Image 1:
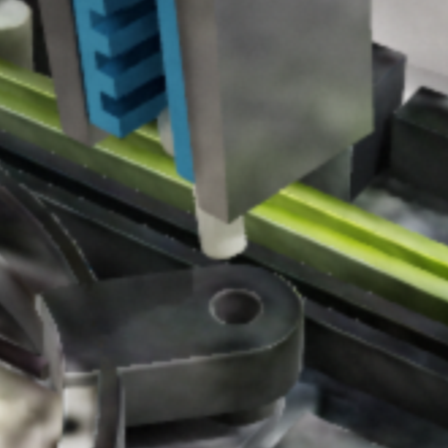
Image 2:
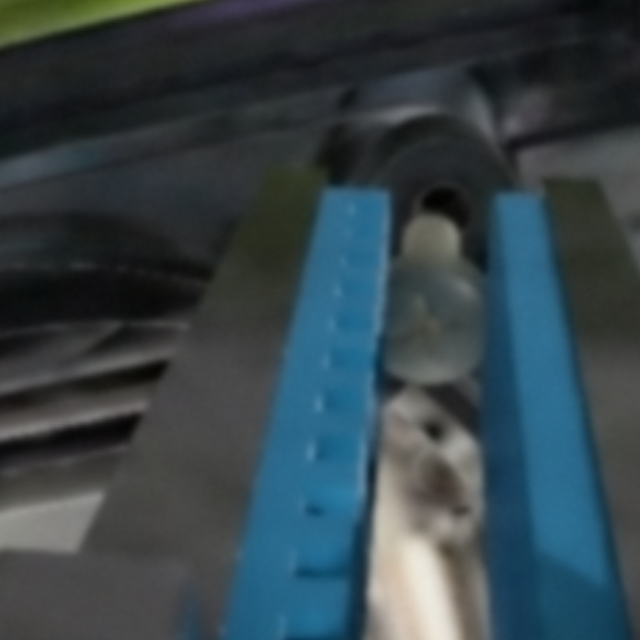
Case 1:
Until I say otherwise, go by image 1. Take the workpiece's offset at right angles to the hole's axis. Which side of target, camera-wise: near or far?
Far.

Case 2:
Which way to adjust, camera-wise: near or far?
Near.

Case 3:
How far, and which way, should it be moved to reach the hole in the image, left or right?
1.2 mm right
